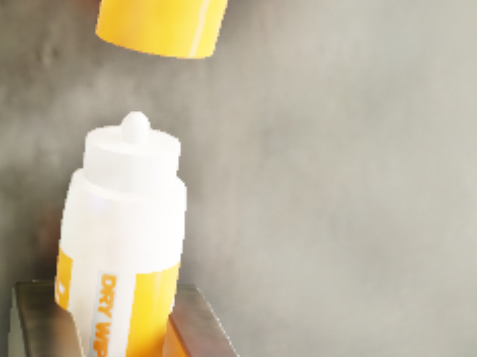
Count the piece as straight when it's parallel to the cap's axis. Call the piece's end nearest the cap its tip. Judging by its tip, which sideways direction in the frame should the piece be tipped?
Right

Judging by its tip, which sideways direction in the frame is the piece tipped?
Left

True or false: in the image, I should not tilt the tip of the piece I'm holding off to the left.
True

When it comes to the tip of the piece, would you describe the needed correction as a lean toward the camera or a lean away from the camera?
Away

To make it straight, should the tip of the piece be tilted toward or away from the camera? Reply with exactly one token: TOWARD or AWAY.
AWAY

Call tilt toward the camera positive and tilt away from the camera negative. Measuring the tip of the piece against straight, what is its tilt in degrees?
+2°
